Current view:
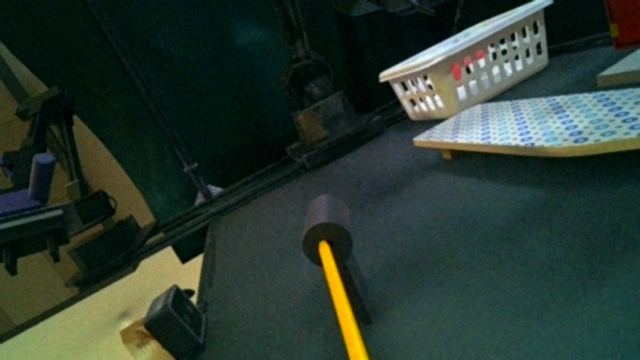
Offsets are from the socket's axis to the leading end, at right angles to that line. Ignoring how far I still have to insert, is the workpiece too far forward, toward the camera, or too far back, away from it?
It's too far forward.

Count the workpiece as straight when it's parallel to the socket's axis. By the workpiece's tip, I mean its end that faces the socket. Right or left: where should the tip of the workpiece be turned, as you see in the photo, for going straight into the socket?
right

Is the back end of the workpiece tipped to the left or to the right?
right

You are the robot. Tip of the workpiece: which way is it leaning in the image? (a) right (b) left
b

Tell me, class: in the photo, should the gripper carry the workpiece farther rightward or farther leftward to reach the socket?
It should carry it farther rightward.

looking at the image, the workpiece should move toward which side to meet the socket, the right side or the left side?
the right side

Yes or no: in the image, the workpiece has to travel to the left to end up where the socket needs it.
No
